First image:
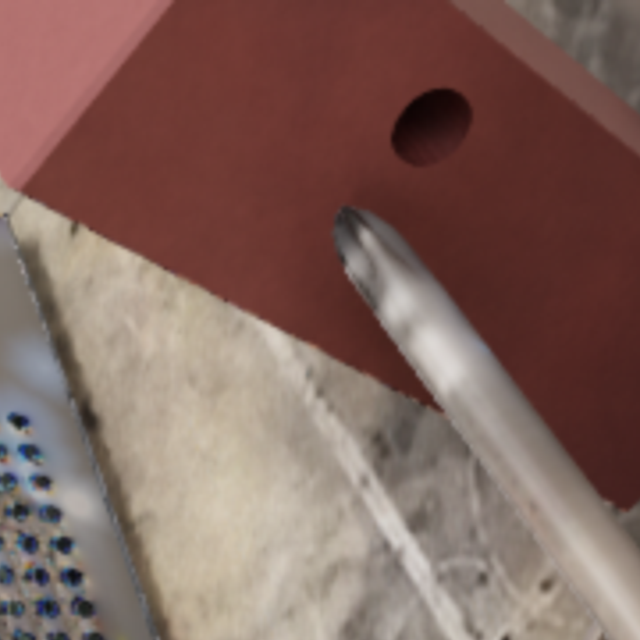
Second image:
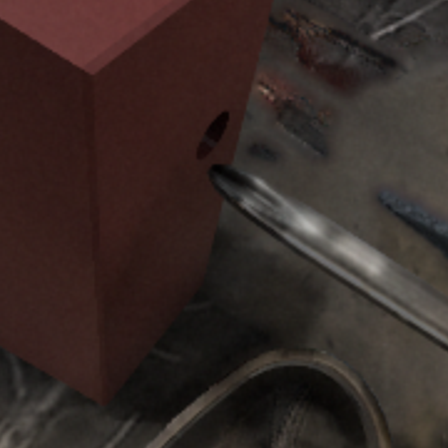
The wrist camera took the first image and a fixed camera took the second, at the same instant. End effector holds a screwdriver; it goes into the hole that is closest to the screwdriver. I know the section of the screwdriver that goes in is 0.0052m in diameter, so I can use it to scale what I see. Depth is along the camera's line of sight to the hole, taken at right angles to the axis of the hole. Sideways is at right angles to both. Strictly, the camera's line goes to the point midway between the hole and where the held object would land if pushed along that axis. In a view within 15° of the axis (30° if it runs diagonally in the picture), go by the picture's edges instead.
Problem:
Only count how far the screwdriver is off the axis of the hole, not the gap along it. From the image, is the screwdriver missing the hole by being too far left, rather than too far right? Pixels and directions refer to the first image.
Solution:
Yes
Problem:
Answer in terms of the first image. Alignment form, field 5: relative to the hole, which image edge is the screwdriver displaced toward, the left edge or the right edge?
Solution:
Left edge
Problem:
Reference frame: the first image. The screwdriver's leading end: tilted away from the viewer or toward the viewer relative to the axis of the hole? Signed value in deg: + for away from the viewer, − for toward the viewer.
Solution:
-1
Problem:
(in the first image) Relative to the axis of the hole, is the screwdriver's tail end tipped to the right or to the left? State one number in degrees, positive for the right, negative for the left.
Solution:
-2
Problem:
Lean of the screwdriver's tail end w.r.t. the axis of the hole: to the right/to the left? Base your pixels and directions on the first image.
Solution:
left
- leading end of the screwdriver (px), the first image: [342, 210]
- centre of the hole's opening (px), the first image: [431, 127]
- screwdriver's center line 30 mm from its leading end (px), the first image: [531, 471]
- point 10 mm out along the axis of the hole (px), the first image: [494, 201]
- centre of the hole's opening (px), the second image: [212, 135]
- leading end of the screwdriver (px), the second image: [208, 169]
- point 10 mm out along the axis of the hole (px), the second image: [282, 178]
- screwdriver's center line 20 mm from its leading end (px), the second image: [362, 269]
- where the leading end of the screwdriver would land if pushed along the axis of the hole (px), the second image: [175, 148]
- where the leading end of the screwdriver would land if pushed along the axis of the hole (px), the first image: [318, 178]
